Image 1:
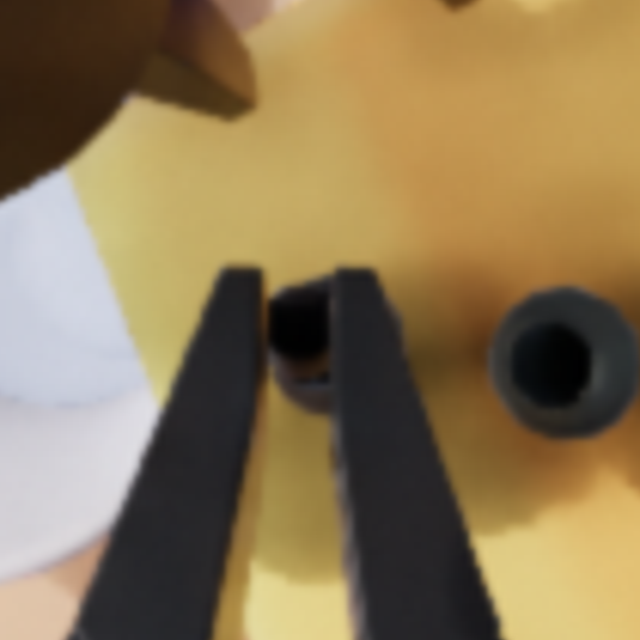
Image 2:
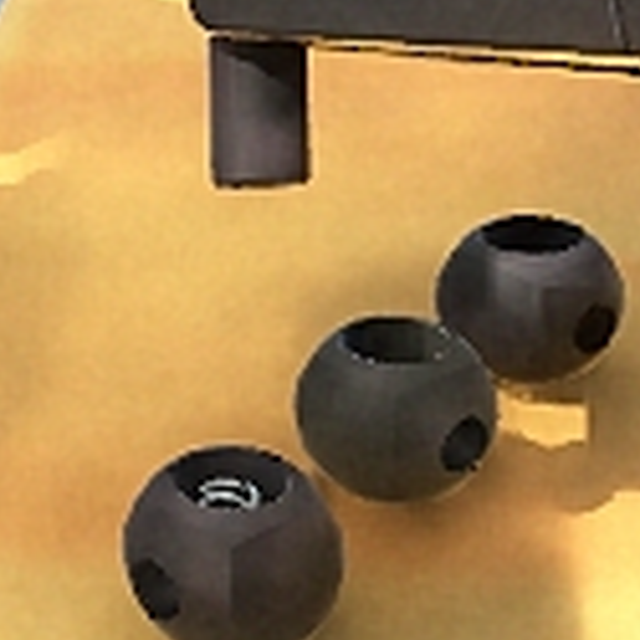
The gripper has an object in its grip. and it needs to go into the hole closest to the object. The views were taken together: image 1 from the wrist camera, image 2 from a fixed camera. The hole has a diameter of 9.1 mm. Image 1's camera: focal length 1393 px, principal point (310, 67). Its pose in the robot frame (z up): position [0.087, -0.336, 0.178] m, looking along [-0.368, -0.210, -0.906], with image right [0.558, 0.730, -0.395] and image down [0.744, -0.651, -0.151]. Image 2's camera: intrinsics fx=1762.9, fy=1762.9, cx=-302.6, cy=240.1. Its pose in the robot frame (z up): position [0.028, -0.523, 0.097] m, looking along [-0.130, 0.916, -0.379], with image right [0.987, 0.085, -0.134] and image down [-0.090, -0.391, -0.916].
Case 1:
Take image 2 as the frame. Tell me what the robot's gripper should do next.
Tilt the object's rear end 25° toward the camera, pivoting on its leading end. Shift the object 2.8 mm left and 8.1 mm toward the camera. Then push it straight in.
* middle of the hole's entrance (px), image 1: (313, 347)
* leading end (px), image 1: (303, 343)
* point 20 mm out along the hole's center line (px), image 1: (240, 353)
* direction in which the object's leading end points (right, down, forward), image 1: [0.02, 0.36, 0.93]
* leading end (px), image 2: (261, 186)
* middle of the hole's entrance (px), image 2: (230, 477)
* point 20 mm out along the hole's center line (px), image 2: (225, 255)
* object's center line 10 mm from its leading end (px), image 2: (257, 63)
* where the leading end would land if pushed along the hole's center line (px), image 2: (264, 428)
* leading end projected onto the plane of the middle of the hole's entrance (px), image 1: (378, 338)
